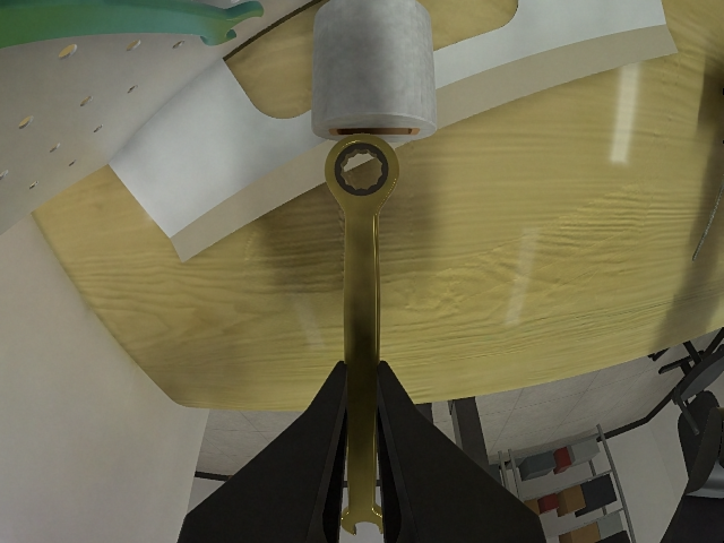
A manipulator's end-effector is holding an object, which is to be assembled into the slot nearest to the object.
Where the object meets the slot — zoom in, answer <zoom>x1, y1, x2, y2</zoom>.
<zoom>220, 60, 540, 380</zoom>
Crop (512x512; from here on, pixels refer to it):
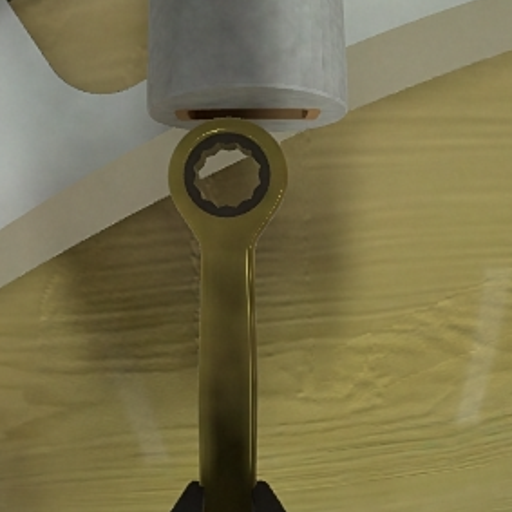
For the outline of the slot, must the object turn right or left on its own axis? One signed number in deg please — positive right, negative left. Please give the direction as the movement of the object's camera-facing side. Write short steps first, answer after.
Across its leading end, its midline runs from (198, 120) to (258, 119)
Matched to the slot, that would run from (198, 120) to (258, 120)
So it's rolled about 2° left
Answer: 2
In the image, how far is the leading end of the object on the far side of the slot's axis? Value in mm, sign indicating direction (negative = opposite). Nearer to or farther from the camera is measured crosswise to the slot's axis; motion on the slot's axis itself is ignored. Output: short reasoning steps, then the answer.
Leading end at (228, 120), slot at (247, 114)
Gap along the axis ≈ 1.7 mm
Pushed straight in, it lands at (228, 111)
Its miss has a component of 3.1 px towards the camera
Scale that way ≈ 1.25 px/mm
Offset = 3.1 / 1.25 = 2.5 mm
Answer: -2.5
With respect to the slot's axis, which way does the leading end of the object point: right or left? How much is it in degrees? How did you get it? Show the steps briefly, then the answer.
Leading end at (228, 120)
50 mm back along its center line: (227, 386)
If it were straight, that would be at (230, 385)
The difference has a component of 2.6 px left
At about 5.25 px/mm, that's 2.6 / 5.25 = 0.5 mm
Its tail end leans asin(0.5 / 50) = 1° that way, so its leading end points right
Answer: Right, 1°
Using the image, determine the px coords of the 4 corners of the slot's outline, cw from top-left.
(185, 110), (309, 109), (305, 119), (190, 119)
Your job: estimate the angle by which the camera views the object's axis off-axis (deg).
76°
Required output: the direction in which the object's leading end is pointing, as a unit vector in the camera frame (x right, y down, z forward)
[0.00, -0.99, -0.16]
